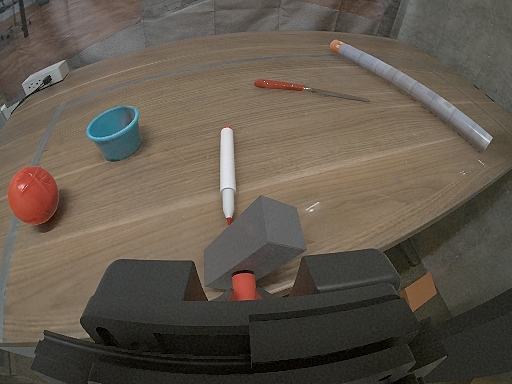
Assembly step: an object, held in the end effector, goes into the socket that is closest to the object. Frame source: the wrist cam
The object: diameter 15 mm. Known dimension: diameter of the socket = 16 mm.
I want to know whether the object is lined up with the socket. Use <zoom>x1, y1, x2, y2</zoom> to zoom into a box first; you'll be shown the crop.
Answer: <zoom>200, 220, 300, 320</zoom>
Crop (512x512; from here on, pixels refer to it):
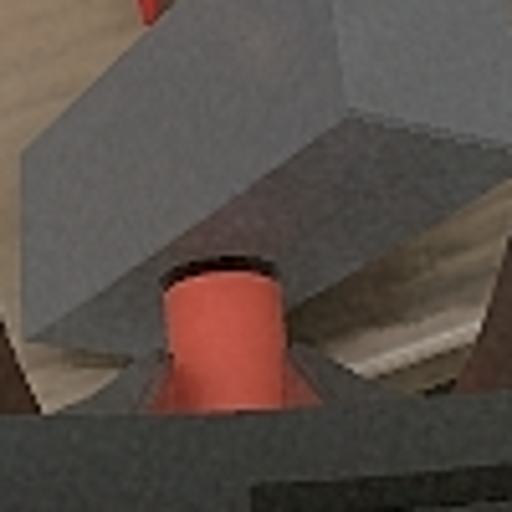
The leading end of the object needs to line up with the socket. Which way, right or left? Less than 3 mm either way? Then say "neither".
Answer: neither
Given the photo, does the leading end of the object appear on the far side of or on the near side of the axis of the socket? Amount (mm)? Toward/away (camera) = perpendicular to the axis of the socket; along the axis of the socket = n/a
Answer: Near side, 1 mm
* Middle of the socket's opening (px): (220, 278)
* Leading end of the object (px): (222, 291)
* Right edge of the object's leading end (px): (279, 286)
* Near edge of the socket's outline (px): (218, 256)
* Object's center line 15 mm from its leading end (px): (232, 399)
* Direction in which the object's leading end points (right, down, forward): [-0.10, -0.77, 0.63]
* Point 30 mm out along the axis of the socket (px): (243, 497)
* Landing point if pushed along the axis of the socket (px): (220, 276)
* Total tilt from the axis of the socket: 1 degree
